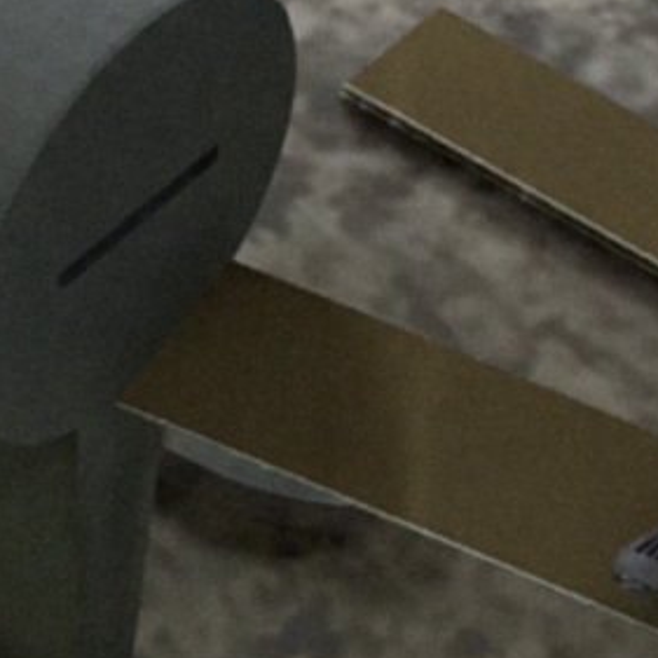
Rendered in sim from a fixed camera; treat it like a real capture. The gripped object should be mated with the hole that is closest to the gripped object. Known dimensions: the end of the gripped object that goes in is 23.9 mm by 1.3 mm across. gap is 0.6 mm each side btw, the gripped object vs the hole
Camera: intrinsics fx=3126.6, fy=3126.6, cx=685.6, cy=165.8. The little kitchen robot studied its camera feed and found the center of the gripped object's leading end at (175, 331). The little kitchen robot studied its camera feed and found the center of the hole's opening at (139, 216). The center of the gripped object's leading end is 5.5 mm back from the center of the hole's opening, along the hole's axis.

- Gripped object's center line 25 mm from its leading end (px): (396, 426)
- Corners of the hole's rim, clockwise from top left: (59, 274), (218, 142), (217, 160), (58, 293)
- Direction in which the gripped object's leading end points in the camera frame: [-0.91, -0.37, 0.18]
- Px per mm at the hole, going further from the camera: 4.3
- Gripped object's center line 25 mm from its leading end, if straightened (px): (375, 450)
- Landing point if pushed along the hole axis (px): (132, 306)

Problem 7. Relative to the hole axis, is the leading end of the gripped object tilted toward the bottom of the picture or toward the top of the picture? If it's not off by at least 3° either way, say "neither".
Down

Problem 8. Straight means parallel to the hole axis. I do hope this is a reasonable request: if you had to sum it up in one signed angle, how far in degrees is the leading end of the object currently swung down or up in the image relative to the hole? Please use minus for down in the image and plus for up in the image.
-7°

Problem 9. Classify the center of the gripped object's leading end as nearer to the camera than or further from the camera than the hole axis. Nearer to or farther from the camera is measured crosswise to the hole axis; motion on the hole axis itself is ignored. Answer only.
Further

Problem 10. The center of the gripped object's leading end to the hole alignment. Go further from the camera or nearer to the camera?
Nearer

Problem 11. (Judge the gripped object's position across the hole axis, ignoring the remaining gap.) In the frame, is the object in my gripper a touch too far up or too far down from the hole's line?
down

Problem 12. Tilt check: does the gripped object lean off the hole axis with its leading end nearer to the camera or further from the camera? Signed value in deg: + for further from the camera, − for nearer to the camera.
-6

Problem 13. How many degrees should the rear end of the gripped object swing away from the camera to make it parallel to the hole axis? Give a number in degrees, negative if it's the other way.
-6

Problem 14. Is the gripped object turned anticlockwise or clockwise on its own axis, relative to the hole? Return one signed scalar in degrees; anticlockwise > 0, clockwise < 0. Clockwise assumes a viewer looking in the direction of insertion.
0
